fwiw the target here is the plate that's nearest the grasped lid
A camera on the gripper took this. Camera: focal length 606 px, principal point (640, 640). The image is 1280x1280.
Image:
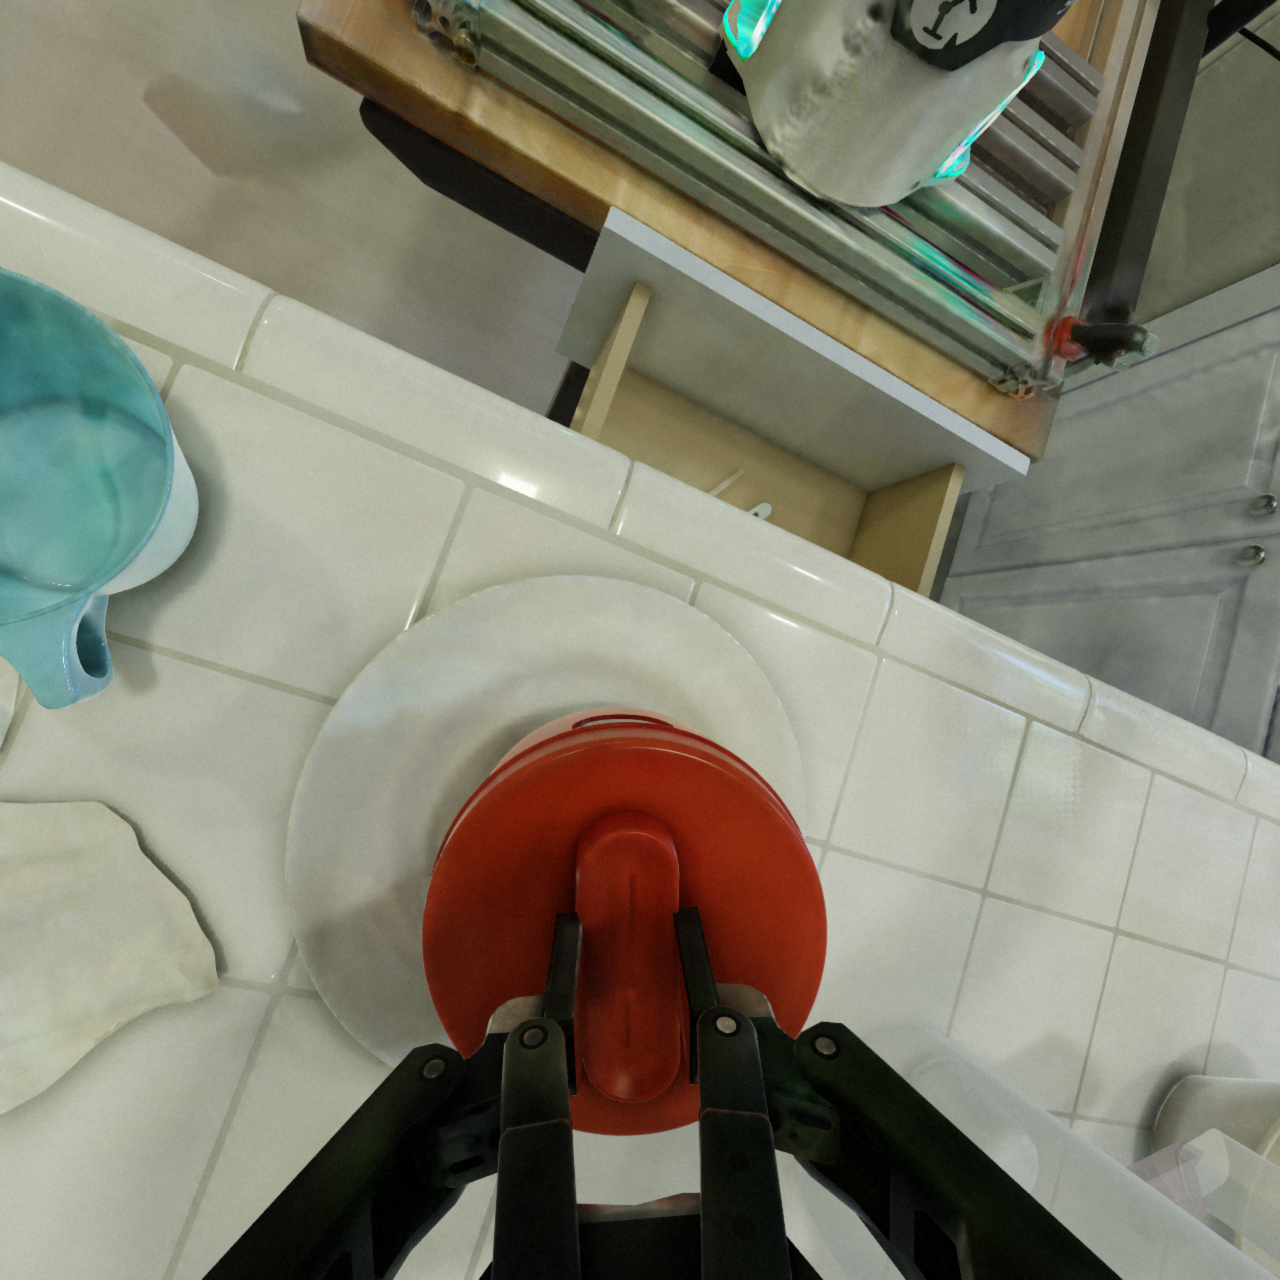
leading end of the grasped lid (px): (618, 858)
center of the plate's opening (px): (585, 832)
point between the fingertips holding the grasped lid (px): (629, 938)
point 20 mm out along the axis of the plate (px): (597, 848)
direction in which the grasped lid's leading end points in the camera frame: [-0.07, -0.04, 1.00]
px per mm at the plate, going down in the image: 2.5
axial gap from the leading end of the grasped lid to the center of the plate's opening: 15 mm
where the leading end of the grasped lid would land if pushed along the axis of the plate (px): (609, 847)
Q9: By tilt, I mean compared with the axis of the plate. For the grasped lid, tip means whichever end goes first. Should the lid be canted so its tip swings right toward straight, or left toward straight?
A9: Left
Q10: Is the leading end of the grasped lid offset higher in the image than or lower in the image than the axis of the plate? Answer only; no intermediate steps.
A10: lower
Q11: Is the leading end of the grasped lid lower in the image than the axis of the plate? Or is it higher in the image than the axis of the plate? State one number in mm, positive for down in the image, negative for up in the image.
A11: 7
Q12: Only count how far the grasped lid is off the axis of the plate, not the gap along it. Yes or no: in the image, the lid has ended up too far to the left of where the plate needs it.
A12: No
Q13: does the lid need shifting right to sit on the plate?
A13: no
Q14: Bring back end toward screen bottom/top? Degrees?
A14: Toward screen top, 3°
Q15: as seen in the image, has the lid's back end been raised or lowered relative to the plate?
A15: it's been lowered.
